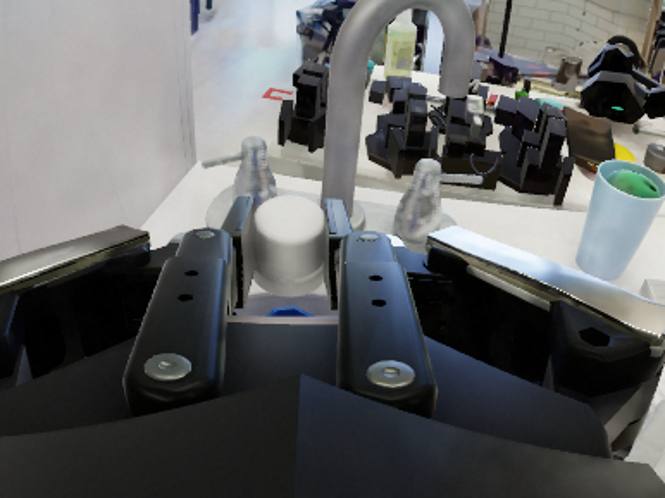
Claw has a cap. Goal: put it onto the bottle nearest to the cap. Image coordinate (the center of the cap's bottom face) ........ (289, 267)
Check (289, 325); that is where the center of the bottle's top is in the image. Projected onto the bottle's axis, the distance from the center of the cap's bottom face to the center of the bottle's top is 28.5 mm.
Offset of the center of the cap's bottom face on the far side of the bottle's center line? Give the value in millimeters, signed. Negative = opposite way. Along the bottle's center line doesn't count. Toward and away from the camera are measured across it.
1

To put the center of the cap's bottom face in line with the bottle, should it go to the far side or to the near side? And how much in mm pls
near side, 1 mm

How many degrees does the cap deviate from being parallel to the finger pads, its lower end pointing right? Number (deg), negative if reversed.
-1
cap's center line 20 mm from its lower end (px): (289, 224)
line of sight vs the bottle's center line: 40°
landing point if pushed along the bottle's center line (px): (288, 323)
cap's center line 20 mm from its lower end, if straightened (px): (289, 219)
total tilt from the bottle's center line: 6°
